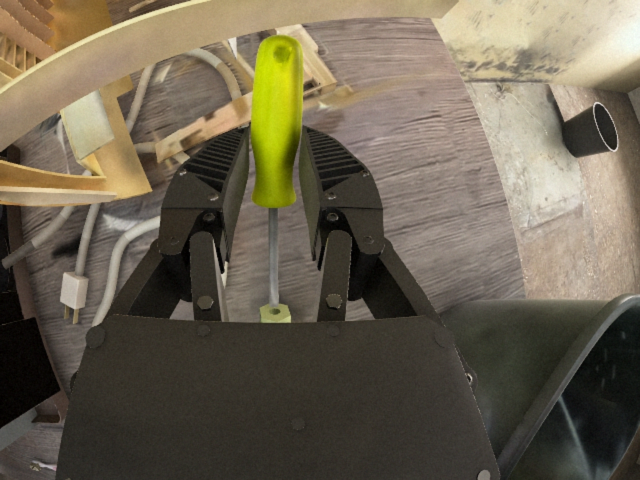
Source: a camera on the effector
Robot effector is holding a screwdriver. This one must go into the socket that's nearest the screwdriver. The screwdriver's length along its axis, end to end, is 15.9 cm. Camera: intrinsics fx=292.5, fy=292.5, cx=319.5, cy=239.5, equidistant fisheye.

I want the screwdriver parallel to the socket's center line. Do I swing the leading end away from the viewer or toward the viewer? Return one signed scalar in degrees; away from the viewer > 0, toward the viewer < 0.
0

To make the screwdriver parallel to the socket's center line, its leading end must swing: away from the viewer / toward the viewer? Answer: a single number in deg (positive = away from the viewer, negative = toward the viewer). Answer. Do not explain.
0

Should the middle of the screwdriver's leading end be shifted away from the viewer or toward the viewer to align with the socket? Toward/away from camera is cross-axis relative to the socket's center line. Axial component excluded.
Toward

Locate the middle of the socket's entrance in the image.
(274, 311)

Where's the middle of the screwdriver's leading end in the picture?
(273, 306)

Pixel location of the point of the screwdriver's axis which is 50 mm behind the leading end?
(273, 236)

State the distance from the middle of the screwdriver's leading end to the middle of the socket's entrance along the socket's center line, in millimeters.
1.5 mm

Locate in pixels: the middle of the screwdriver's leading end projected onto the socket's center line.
(274, 309)

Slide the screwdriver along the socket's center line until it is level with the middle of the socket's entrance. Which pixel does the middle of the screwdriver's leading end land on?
(274, 308)

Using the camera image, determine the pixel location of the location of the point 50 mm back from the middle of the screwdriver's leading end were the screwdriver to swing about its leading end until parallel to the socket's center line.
(274, 236)

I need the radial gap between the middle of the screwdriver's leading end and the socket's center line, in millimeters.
3.2 mm
